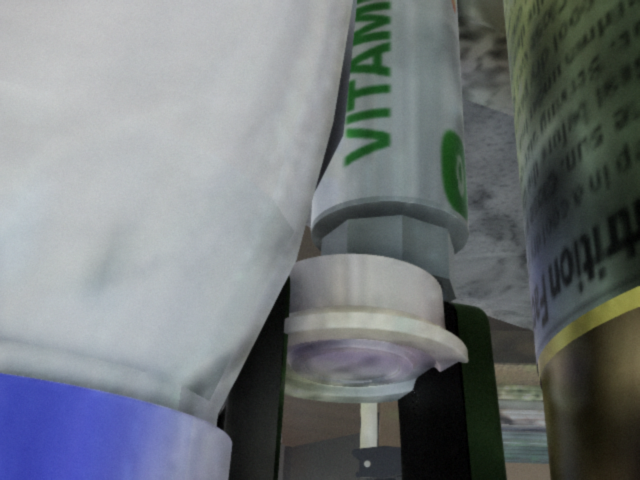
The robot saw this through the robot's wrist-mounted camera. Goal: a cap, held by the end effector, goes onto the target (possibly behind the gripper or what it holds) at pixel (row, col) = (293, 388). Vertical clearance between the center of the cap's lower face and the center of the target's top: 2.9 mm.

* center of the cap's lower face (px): [352, 293]
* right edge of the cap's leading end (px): [441, 293]
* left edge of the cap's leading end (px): [264, 294]
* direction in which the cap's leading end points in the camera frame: [0.02, -0.87, 0.50]
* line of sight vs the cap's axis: 65°
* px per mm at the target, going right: 5.8
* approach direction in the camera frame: [0.05, -0.90, 0.43]
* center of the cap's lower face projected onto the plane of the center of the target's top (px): [352, 277]
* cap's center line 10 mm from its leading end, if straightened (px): [350, 354]
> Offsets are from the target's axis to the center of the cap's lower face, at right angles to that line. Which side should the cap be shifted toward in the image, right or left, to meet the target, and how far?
Right, 6.0 mm
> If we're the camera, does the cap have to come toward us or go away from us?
away from us
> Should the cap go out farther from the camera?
Yes
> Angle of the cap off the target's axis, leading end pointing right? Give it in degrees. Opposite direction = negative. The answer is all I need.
-1
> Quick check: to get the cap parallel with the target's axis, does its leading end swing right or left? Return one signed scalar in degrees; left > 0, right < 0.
-1
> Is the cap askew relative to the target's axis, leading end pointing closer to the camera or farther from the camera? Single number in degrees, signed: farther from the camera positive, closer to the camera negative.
5
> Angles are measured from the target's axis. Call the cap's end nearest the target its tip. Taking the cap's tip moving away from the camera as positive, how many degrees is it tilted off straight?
5°
